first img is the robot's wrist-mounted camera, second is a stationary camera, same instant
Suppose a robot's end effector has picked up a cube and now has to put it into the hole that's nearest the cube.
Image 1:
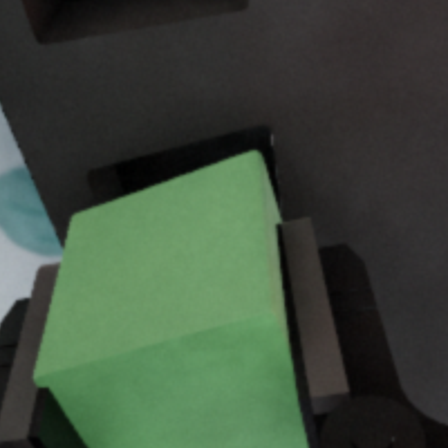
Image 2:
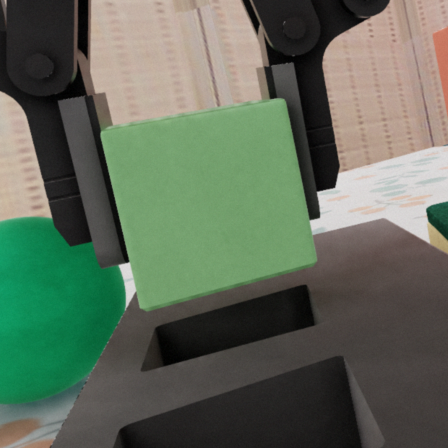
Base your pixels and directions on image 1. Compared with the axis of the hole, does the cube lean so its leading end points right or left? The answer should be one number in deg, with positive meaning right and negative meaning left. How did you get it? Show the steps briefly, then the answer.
Leading end at (190, 248)
30 mm back along its center line: (189, 370)
If it were straight, that would be at (186, 365)
The difference has a component of 3.3 px right
At about 6.2 px/mm, that's 3.3 / 6.2 = 0.5 mm
Its tail end leans asin(0.5 / 30) = 1° that way, so its leading end points left
Final answer: -1

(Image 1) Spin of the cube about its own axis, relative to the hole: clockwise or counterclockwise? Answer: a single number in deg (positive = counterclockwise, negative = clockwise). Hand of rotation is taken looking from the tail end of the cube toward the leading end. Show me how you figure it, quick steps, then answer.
Across its leading end, its midline runs from (102, 270) to (283, 226)
Matched to the hole, that would run from (99, 263) to (285, 233)
So it's rolled about 6° counterclockwise
Final answer: 6

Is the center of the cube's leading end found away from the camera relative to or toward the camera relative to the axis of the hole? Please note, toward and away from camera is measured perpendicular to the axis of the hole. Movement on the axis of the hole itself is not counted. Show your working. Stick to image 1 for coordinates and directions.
Image 1: leading end at (190, 248), hole at (193, 219)
Image 2: leading end at (224, 270), hole at (234, 322)
Let g be the gap along the axis, d the offset away from image 1's camera, and s the offset to the right in image 1
s ≈ -0.3 mm
In image 1 it looks 5.9 mm out along the axis: 0.59 g + 0.81 d = 5.9
In image 2 it looks 12.4 mm out along the axis: 0.97 g - 0.25 d - 0.07 s = 12.4
Solving: g = 12.3 mm, d = -1.7 mm
Final answer: toward

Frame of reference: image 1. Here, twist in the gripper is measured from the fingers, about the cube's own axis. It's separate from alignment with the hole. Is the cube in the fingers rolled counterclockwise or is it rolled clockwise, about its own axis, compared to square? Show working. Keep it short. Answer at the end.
Across its leading end, its midline runs from (102, 270) to (283, 226)
Square in the fingers, that would run from (99, 264) to (285, 232)
So it's rolled about 5° counterclockwise
Final answer: counterclockwise

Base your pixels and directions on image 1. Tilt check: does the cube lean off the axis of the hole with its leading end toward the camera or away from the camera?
toward
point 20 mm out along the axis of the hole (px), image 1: (191, 281)
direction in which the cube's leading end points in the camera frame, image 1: [-0.02, -0.66, 0.75]
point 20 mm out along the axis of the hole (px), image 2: (217, 240)
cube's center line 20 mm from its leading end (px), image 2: (207, 188)
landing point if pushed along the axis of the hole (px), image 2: (235, 320)
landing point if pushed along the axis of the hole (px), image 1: (192, 212)

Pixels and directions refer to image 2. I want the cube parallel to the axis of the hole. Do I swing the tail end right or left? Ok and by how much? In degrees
0°
